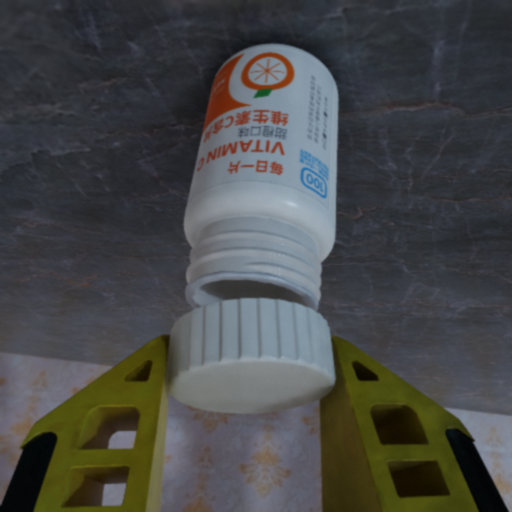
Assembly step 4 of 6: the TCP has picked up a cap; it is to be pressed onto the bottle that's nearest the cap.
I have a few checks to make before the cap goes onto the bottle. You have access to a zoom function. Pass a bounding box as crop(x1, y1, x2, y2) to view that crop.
crop(110, 190, 390, 470)
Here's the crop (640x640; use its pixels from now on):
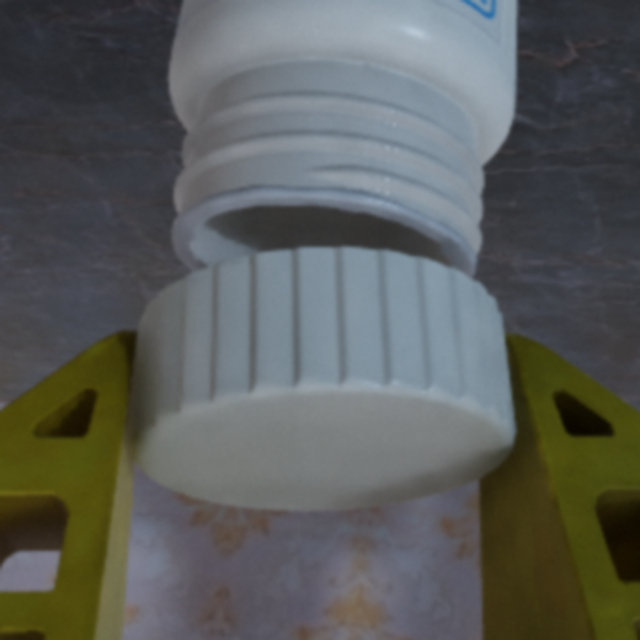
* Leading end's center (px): x=320, y=333
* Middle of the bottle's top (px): x=321, y=262
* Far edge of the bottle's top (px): x=316, y=313
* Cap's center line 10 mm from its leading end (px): x=323, y=417
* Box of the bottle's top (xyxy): [170, 195, 476, 315]
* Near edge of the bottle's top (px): x=328, y=196
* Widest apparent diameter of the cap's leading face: 363 px
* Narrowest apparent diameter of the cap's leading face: 152 px
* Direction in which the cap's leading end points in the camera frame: [-0.03, -0.83, 0.56]
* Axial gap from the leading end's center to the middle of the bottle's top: 7.7 mm
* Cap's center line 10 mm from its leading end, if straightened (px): x=311, y=419
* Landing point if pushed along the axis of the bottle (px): x=327, y=271

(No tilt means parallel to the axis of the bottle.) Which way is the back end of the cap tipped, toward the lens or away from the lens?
Toward the lens

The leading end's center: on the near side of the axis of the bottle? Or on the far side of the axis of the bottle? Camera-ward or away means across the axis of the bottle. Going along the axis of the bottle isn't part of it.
Far side

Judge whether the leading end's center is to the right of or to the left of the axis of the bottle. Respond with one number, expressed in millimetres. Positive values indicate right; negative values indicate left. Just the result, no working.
0.9

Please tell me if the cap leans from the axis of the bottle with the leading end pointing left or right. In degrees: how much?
Left, 7.5°
